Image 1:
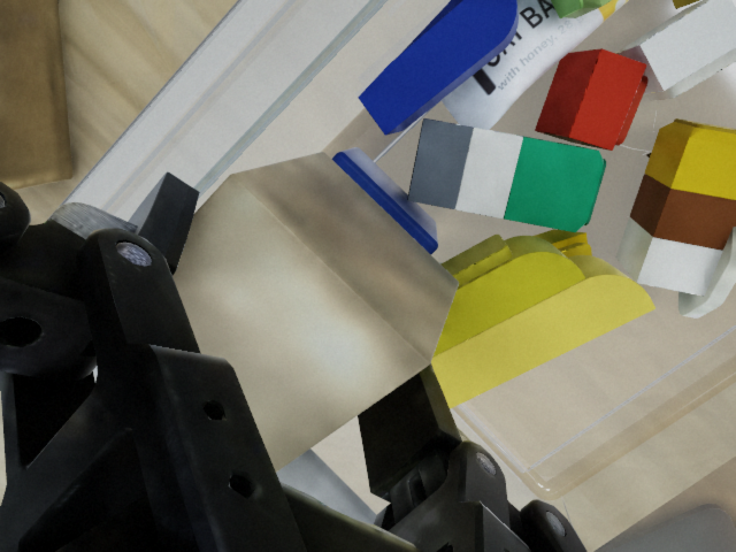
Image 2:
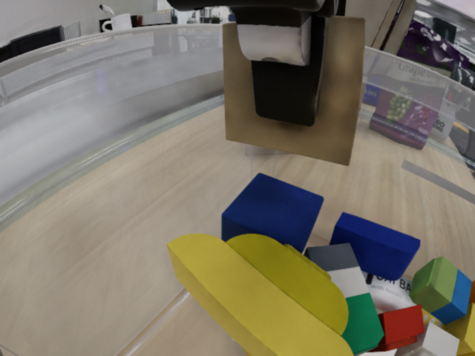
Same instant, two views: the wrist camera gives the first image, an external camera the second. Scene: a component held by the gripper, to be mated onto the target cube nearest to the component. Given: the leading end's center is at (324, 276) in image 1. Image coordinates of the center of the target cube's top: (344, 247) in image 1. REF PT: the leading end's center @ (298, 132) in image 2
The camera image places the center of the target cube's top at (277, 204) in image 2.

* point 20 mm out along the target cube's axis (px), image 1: (335, 260)
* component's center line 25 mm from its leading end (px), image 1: (291, 309)
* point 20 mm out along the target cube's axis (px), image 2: (283, 178)
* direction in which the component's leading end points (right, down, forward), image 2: [0.05, 0.87, 0.50]
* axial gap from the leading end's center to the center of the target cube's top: 49.3 mm
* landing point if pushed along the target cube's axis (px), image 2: (281, 205)
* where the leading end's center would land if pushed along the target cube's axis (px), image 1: (347, 242)
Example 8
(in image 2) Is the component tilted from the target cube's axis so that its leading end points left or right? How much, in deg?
8 degrees right
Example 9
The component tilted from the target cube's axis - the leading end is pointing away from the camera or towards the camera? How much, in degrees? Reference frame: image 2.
6 degrees towards
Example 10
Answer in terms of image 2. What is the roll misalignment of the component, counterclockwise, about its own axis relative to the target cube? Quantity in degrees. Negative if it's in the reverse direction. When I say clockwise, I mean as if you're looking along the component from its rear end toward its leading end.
-4
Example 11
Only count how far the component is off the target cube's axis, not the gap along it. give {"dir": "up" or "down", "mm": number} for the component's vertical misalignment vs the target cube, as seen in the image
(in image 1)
{"dir": "up", "mm": 2.1}
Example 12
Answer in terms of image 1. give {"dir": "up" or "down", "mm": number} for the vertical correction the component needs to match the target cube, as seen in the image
{"dir": "down", "mm": 2.1}
